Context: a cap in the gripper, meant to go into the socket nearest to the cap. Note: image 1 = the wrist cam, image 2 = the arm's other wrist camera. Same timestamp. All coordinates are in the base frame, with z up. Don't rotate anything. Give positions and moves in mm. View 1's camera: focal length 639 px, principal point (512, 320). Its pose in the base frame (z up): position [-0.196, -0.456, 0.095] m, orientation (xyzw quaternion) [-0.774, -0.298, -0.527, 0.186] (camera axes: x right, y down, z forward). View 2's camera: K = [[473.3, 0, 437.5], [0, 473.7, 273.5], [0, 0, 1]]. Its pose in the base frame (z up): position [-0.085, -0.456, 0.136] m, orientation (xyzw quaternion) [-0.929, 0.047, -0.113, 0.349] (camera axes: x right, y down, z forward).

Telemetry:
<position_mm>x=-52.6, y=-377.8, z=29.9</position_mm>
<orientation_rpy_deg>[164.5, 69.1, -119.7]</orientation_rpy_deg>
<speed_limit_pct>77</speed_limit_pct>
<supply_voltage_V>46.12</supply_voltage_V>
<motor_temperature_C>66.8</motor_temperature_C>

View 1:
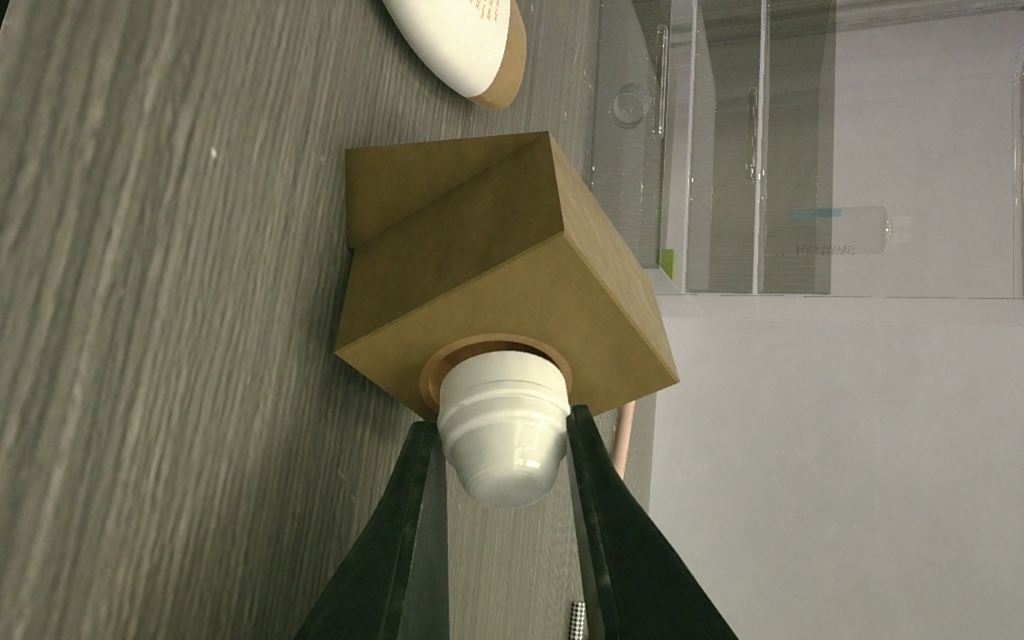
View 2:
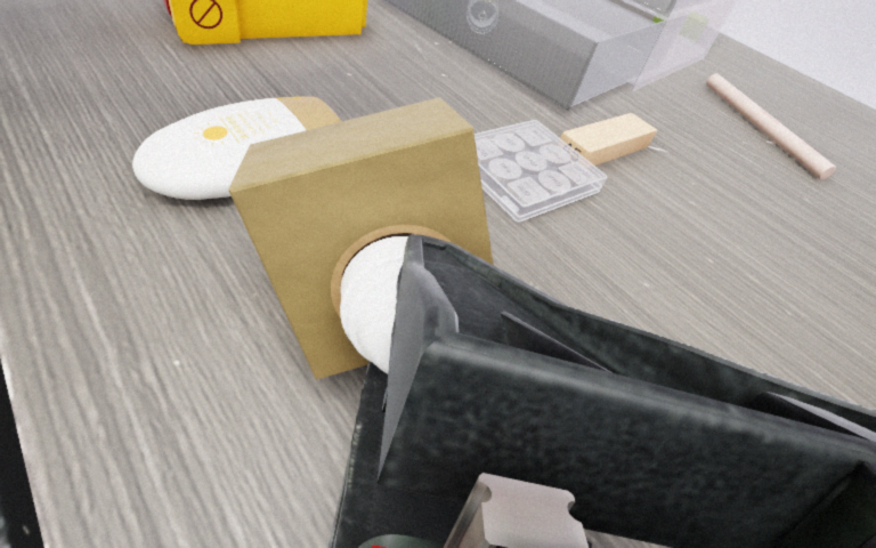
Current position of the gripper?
x=-52.6, y=-377.8, z=29.9

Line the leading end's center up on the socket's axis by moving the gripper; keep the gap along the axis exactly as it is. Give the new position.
x=-51.2, y=-378.6, z=27.7

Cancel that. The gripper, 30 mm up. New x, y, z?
x=-52.6, y=-377.8, z=59.9
